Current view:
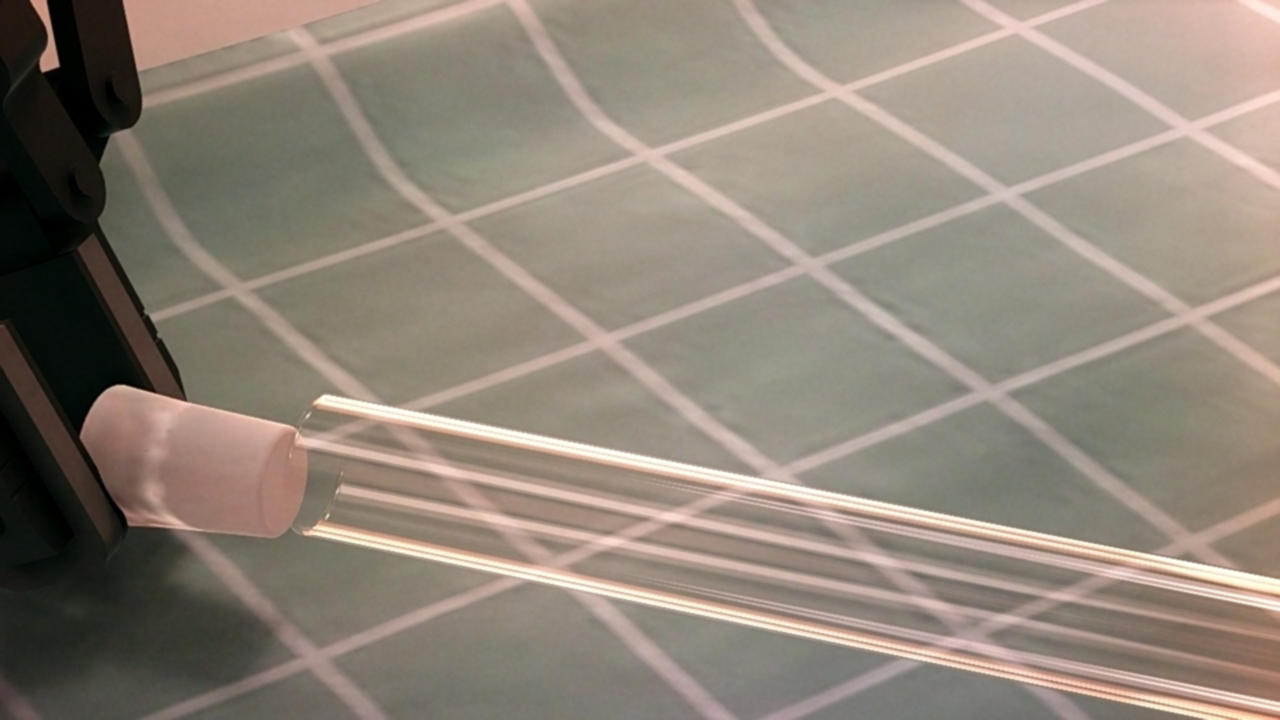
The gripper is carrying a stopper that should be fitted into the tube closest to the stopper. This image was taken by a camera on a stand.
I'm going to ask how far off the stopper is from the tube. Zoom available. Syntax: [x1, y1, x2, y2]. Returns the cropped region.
[60, 290, 490, 720]
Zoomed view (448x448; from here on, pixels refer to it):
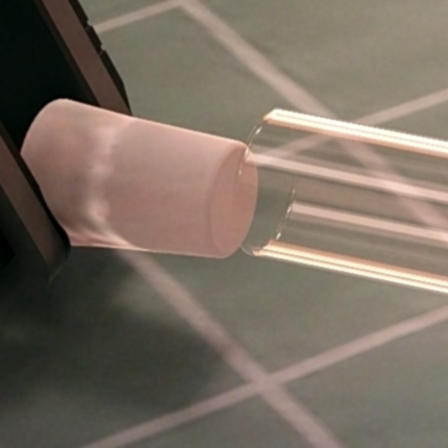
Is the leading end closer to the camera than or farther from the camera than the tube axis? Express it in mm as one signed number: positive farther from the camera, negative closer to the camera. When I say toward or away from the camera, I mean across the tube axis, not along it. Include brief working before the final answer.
Leading end at [234, 200], tube at [264, 180]
Gap along the axis ≈ 7.0 mm
Pushed straight in, it lands at [281, 210]
Its miss has a component of 22.4 px farther from the camera
Scale that way ≈ 2.95 px/mm
Offset = 22.4 / 2.95 = 7.6 mm
Final answer: 7.6
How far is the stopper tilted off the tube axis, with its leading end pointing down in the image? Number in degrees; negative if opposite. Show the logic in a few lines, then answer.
Leading end at [234, 200]
20 mm back along its center line: [101, 179]
If it were straight, that would be at [101, 173]
The difference has a component of 5.3 px down in the image
At about 7.37 px/mm, that's 5.3 / 7.37 = 0.7 mm
Its rear end leans asin(0.7 / 20) = 2° that way, so its leading end points up in the image
Final answer: -2
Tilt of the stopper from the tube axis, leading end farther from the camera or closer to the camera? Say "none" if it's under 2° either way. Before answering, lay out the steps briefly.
Leading end at [234, 200]
20 mm back along its center line: [101, 179]
If it were straight, that would be at [101, 173]
The difference has a component of 0.8 px farther from the camera
At about 3.17 px/mm, that's 0.8 / 3.17 = 0.3 mm
Its rear end leans asin(0.3 / 20) = 1° that way, so its leading end points closer to the camera
Final answer: none
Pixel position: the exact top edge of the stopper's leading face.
[244, 141]
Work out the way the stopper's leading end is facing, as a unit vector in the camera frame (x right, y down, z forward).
[0.93, 0.14, -0.33]
